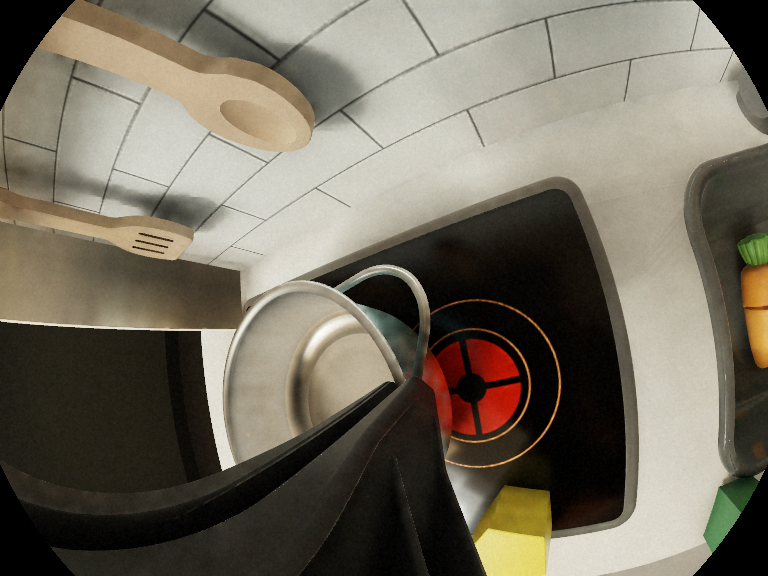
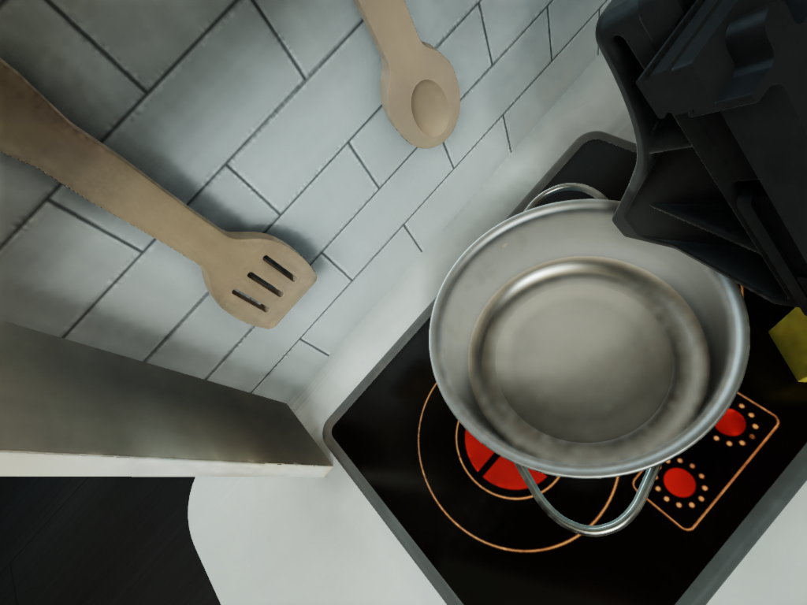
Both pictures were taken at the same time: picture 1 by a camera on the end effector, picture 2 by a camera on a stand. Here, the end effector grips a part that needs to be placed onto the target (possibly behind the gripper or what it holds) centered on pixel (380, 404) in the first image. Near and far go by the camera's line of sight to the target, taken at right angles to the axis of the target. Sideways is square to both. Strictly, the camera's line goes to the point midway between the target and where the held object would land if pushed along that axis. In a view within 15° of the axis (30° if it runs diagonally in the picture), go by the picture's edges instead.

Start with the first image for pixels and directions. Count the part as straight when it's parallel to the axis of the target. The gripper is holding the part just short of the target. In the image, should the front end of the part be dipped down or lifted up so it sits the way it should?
up

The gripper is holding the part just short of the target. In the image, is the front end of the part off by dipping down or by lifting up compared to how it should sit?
down

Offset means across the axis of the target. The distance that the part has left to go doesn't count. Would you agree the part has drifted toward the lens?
No

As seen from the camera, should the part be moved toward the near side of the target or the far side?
near

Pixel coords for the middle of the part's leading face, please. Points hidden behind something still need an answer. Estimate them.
(360, 408)

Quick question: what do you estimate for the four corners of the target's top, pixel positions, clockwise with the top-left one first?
(245, 307), (564, 183), (623, 518), (277, 498)

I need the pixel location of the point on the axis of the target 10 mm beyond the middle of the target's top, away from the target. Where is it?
(371, 407)

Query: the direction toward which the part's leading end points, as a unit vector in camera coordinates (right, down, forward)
[0.54, 0.18, 0.82]

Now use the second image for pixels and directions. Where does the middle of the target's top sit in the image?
(581, 365)

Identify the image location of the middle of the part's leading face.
(576, 358)

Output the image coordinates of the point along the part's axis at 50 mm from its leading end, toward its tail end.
(564, 322)

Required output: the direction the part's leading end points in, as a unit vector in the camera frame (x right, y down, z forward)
[0.43, 0.41, 0.81]

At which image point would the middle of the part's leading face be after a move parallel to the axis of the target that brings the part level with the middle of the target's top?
(577, 366)

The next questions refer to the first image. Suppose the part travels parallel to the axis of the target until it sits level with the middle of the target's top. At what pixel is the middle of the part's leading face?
(377, 402)

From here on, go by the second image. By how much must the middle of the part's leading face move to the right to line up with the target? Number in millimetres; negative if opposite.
2.3
